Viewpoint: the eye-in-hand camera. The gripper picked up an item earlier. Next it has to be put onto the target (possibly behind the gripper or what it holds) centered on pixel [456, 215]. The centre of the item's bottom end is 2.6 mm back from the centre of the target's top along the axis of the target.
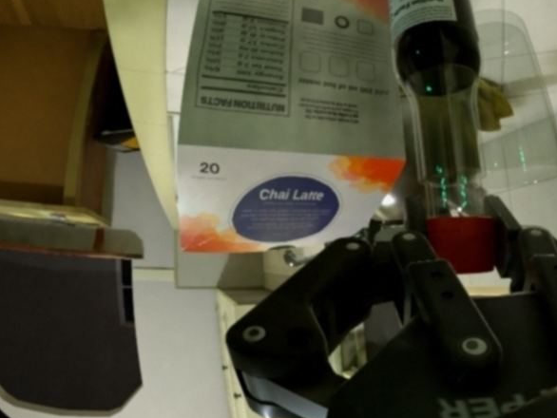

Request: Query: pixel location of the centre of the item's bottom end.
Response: x=456, y=219

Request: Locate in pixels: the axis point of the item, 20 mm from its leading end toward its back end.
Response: x=457, y=266

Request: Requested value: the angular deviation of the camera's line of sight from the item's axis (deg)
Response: 85°

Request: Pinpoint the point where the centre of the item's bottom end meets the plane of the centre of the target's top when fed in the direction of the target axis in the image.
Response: x=455, y=213

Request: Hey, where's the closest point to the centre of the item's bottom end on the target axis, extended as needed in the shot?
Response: x=456, y=221

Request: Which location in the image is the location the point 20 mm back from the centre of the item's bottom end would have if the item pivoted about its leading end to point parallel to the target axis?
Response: x=460, y=266

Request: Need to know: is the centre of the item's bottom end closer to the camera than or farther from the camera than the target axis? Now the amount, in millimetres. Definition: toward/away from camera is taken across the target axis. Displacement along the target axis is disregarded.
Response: Hard to tell from this view: probably between 19.0 mm closer and 2.0 mm farther. I'd look again from closer, or from another side.

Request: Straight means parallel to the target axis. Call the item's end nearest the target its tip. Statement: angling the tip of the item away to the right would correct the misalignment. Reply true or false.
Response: false

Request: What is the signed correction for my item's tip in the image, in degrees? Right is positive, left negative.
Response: -4°

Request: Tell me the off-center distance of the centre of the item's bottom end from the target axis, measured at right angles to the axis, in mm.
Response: 10.0 mm
